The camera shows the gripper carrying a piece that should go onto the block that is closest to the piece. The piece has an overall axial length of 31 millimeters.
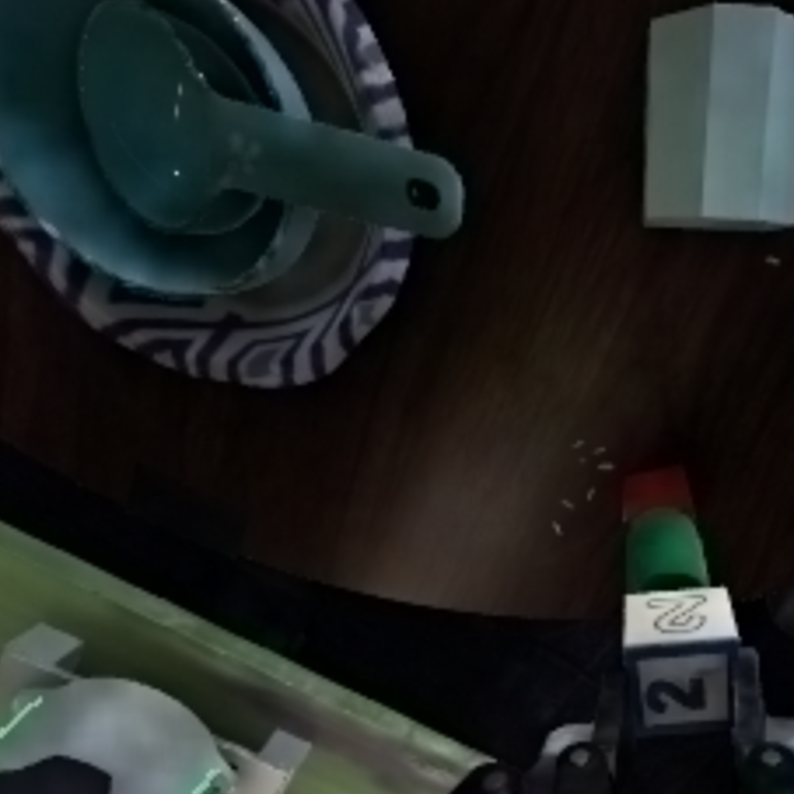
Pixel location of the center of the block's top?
[670, 611]
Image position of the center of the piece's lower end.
[678, 633]
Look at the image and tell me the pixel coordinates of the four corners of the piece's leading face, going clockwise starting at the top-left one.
[624, 593], [726, 585], [729, 669], [635, 677]
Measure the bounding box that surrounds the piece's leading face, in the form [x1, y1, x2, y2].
[624, 585, 729, 677]
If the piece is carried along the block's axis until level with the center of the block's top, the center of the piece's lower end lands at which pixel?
[676, 615]
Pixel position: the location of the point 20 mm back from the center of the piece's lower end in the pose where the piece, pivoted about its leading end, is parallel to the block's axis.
[683, 667]
